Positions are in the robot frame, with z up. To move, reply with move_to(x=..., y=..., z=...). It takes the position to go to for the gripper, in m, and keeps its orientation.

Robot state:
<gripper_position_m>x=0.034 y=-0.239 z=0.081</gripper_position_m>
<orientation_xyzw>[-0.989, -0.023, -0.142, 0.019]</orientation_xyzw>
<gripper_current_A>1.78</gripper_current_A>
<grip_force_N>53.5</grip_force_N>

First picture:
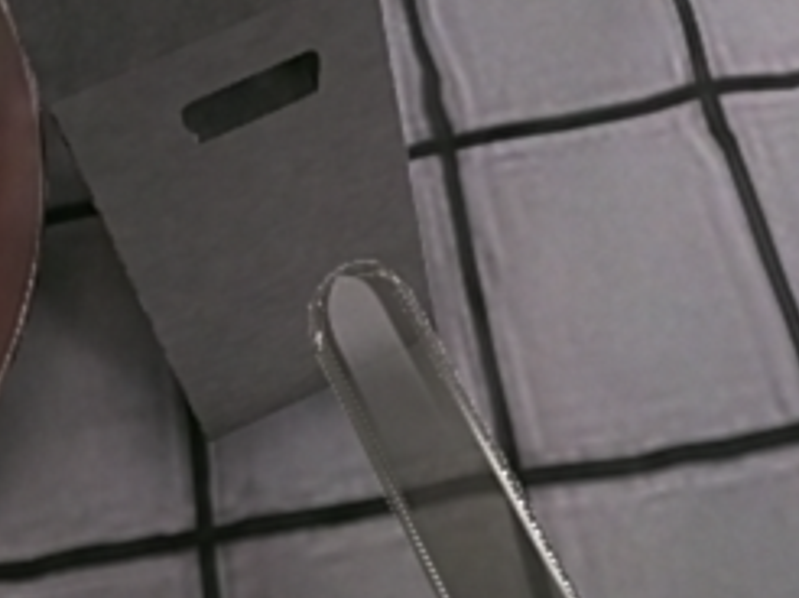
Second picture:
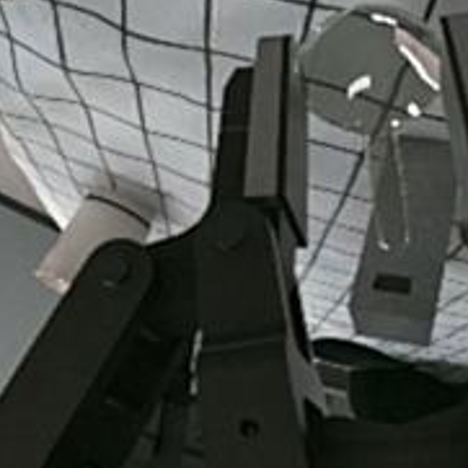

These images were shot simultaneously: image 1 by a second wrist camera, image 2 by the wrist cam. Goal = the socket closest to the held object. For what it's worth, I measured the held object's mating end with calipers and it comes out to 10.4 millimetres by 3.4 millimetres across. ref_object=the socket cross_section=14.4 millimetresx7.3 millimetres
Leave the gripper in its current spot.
move_to(x=0.034, y=-0.239, z=0.081)

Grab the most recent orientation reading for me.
[-0.989, -0.023, -0.142, 0.019]
